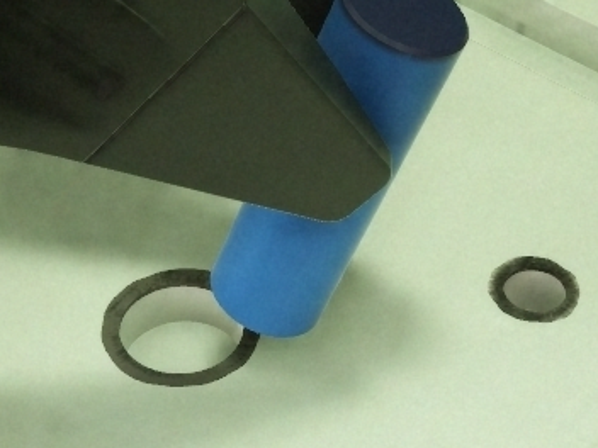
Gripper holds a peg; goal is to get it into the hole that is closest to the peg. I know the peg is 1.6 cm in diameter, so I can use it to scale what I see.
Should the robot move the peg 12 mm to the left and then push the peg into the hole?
Not yet. Swing the peg's tail end 19.7 degrees to the left, pivoting on its leading end. Then make that move, and push it straight in.
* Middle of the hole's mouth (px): (181, 327)
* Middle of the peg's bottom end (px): (265, 295)
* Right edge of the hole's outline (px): (243, 325)
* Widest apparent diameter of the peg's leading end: 118 px
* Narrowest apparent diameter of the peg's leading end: 78 px
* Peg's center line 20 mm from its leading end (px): (317, 189)
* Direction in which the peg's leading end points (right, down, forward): [-0.31, 0.63, 0.71]
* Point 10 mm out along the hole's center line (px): (178, 275)
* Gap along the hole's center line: 6 mm
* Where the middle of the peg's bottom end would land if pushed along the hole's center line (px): (265, 324)
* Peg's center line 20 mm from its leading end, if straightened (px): (264, 185)
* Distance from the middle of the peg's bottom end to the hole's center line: 12 mm
